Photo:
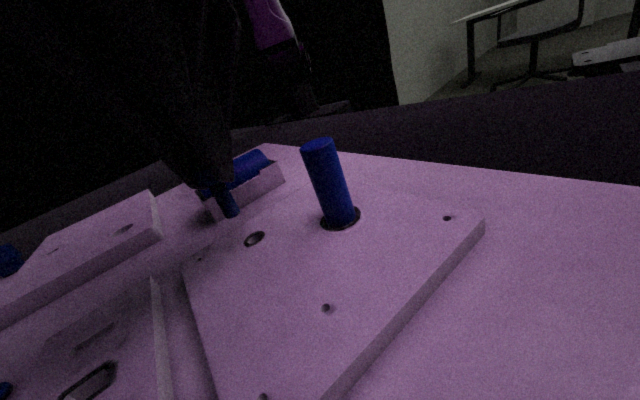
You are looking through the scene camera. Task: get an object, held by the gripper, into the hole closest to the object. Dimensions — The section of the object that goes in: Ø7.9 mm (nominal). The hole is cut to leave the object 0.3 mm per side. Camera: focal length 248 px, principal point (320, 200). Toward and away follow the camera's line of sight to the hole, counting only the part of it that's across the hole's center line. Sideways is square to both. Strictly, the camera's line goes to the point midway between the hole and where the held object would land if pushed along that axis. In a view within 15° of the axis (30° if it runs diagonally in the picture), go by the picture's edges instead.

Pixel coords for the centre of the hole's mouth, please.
(254, 238)
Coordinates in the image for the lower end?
(233, 214)
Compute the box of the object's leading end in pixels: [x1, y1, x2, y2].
[225, 210, 240, 219]
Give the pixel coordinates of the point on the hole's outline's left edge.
(247, 242)
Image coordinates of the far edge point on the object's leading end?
(231, 212)
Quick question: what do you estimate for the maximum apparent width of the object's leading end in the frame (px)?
16
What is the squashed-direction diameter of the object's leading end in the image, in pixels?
6
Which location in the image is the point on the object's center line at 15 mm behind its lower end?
(219, 189)
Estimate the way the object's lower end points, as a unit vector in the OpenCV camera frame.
[0.29, 0.84, 0.46]
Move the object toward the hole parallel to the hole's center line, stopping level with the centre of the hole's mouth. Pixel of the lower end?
(249, 242)
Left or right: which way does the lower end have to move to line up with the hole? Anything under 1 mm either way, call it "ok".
right
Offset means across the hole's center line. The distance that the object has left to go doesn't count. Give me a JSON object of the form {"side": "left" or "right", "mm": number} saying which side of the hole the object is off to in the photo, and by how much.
{"side": "left", "mm": 3.1}
